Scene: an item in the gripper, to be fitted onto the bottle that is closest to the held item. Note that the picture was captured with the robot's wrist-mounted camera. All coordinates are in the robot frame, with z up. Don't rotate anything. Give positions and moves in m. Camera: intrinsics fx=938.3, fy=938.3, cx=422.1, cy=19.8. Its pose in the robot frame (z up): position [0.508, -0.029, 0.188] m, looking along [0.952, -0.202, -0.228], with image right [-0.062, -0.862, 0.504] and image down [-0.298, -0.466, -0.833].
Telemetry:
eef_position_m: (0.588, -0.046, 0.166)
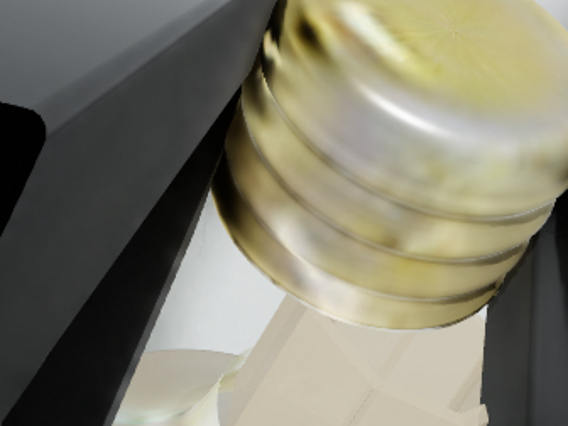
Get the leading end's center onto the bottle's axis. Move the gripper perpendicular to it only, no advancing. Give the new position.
(0.585, -0.054, 0.166)
